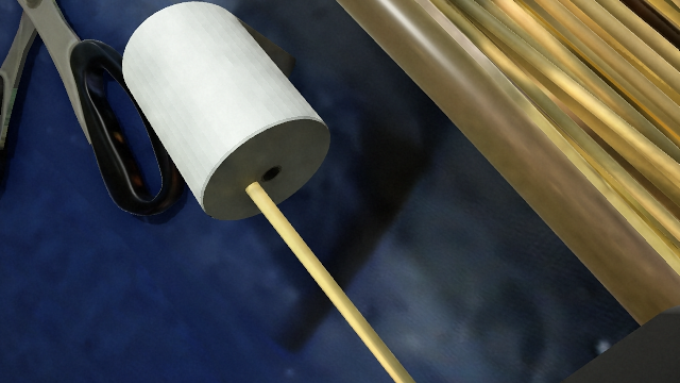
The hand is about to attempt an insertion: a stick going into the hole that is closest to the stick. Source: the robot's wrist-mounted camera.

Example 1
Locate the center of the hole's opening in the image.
(271, 173)

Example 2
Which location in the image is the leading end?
(251, 186)

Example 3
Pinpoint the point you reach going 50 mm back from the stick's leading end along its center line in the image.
(373, 338)

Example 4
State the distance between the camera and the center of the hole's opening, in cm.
10.7 cm

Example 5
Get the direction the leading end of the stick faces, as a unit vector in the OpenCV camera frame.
[-0.64, -0.77, 0.07]

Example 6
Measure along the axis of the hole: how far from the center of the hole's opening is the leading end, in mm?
1 mm

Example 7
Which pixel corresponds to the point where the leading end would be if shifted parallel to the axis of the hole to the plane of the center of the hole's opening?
(248, 182)

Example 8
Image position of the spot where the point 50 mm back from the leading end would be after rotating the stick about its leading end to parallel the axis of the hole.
(367, 354)

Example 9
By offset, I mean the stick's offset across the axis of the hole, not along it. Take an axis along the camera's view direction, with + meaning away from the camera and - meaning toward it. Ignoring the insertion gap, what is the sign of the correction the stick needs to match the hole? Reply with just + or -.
+

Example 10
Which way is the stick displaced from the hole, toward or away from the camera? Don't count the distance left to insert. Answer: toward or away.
toward

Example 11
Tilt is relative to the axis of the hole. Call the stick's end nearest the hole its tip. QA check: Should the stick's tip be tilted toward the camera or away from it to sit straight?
The tip should be tilted 15° away from the camera.

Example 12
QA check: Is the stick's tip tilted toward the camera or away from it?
The tip is tilted 15° toward the camera.

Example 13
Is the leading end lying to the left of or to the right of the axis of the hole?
left

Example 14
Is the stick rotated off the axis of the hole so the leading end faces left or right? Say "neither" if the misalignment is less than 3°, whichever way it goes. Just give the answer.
left

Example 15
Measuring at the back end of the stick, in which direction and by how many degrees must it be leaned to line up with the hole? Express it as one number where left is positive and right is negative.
+4°

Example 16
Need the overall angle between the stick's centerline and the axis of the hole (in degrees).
16°
